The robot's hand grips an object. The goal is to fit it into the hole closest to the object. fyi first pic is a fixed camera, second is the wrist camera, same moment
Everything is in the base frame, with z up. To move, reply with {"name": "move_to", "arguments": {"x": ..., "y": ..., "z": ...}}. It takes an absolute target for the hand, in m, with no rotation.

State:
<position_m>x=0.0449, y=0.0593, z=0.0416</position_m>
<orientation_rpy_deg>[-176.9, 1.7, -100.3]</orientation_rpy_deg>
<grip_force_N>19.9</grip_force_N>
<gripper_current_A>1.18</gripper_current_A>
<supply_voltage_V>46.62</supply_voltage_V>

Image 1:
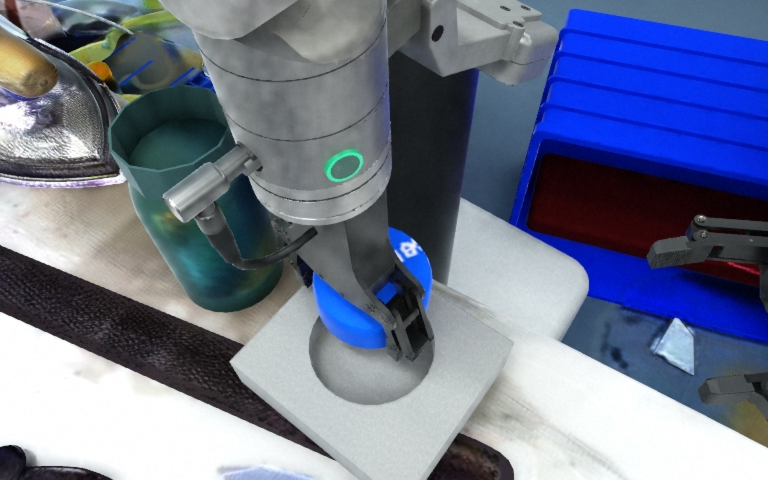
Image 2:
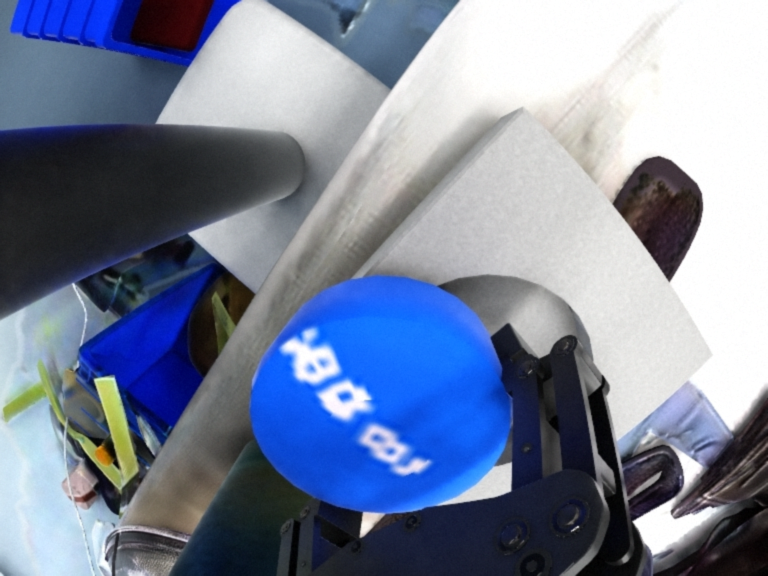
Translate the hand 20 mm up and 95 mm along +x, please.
{"name": "move_to", "arguments": {"x": 0.1399, "y": 0.0593, "z": 0.0616}}

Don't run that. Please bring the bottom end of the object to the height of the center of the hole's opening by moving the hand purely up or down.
{"name": "move_to", "arguments": {"x": 0.0449, "y": 0.0593, "z": 0.0380}}
